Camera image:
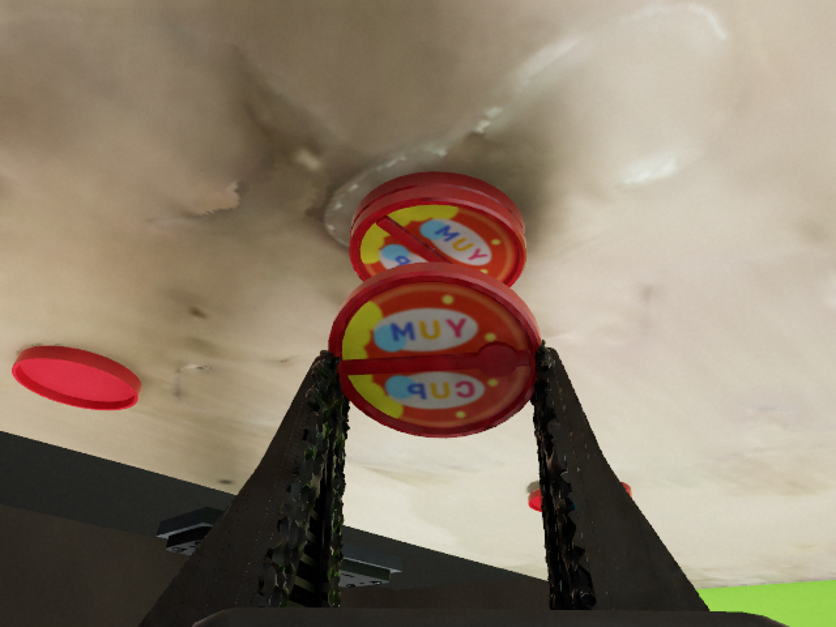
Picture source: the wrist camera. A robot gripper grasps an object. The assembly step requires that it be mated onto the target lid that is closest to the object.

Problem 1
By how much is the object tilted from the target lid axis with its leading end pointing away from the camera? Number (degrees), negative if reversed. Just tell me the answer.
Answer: 21

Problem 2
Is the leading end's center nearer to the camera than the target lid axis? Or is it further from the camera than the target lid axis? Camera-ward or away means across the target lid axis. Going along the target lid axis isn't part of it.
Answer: nearer

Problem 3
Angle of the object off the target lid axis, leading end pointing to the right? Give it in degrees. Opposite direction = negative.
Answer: 2

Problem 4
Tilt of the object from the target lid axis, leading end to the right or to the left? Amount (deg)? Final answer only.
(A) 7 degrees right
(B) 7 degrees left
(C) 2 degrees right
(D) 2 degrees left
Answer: C

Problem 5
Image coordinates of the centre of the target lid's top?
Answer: (437, 261)

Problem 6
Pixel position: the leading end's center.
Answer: (435, 353)

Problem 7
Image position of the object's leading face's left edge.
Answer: (331, 345)

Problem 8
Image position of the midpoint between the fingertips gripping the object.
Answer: (435, 358)

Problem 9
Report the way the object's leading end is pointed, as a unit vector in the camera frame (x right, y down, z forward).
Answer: [0.09, -0.58, 0.81]

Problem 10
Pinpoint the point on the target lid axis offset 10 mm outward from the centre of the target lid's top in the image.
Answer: (435, 290)

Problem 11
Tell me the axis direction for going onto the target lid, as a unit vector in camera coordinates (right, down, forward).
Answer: [0.05, -0.84, 0.55]

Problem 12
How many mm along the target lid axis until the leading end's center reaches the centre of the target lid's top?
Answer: 34.9 mm

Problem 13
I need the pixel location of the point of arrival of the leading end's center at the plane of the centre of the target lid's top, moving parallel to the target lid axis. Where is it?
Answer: (440, 239)

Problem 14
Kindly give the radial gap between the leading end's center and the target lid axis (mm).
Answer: 9.6
